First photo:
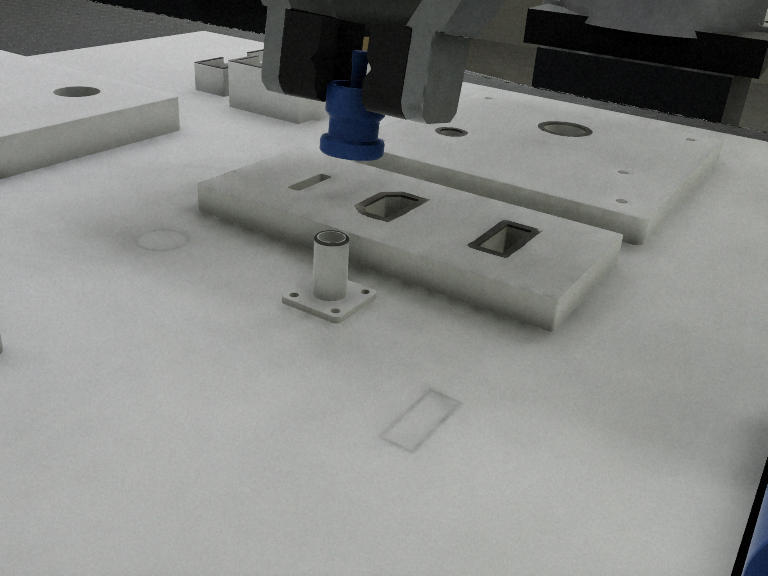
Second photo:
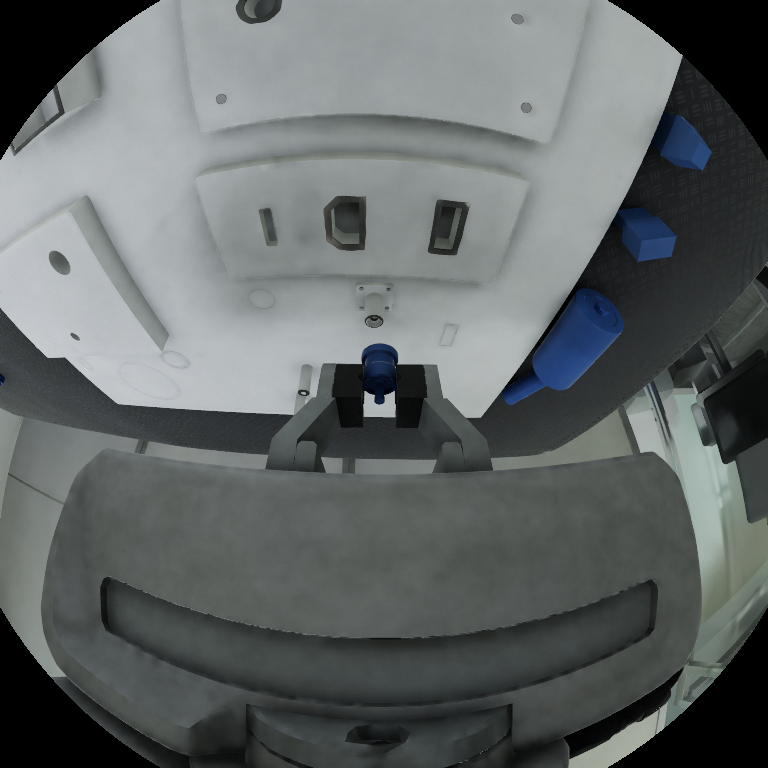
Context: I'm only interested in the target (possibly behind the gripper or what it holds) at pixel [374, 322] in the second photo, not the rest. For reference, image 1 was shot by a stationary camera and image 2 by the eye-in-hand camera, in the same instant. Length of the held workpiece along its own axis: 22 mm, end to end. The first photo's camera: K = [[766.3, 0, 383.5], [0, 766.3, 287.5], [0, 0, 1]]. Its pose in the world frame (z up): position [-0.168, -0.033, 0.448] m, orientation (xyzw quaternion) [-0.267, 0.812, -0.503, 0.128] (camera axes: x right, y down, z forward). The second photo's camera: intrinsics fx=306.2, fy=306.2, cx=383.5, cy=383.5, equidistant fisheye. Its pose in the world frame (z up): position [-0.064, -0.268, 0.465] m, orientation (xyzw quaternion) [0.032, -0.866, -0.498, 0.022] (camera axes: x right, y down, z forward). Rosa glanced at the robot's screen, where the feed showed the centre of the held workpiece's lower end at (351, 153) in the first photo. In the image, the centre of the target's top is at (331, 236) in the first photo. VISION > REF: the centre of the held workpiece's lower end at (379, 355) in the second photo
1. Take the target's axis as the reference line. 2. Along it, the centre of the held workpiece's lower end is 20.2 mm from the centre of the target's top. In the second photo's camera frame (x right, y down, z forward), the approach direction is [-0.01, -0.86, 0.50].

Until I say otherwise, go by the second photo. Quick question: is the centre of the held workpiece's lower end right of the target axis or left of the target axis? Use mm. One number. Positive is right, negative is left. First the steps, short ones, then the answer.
Leading end at (379, 355), target at (374, 322)
Gap along the axis ≈ 20.2 mm
Pushed straight on, it lands at (379, 317)
Its miss has a component of 5.8 px right
Scale that way ≈ 2.28 px/mm
Offset = 5.8 / 2.28 = 2.5 mm
=> 2.5

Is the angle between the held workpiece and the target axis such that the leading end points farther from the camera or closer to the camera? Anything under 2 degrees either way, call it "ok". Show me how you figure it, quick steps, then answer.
Leading end at (379, 355)
20 mm back along its center line: (379, 397)
If it were straight, that would be at (379, 400)
The difference has a component of 2.7 px closer to the camera
At about 1.28 px/mm, that's 2.7 / 1.28 = 2.1 mm
Its tail end leans asin(2.1 / 20) = 6° that way, so its leading end points farther from the camera
=> Farther

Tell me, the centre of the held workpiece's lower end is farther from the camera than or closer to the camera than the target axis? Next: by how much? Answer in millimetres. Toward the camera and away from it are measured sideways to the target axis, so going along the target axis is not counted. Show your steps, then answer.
The second photo: leading end at (379, 355), target at (374, 322)
The first photo: leading end at (351, 153), target at (331, 236)
Let g be the gap along the axis, d the offset away from the second photo's camera, and s the offset to the right in the second photo
s ≈ 2.5 mm
In the second photo it looks 13.0 mm out along the axis: 0.75 g + 0.67 d - 0.01 s = 13.0
In the first photo it looks 18.9 mm out along the axis: 0.91 g - 0.34 d - 0.23 s = 18.9
Solving: g = 20.2 mm, d = -3.2 mm
=> 3.2 mm closer
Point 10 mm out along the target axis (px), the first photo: (332, 197)
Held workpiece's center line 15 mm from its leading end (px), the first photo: (357, 85)
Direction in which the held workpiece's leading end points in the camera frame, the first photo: [-0.11, 0.92, 0.37]
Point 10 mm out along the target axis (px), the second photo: (373, 339)
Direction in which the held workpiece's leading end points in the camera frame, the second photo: [0.00, -0.81, 0.59]
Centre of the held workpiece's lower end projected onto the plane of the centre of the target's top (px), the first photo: (347, 235)

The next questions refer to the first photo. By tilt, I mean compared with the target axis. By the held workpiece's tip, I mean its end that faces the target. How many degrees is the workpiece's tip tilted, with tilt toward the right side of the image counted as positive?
-3°

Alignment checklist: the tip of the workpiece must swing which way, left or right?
right
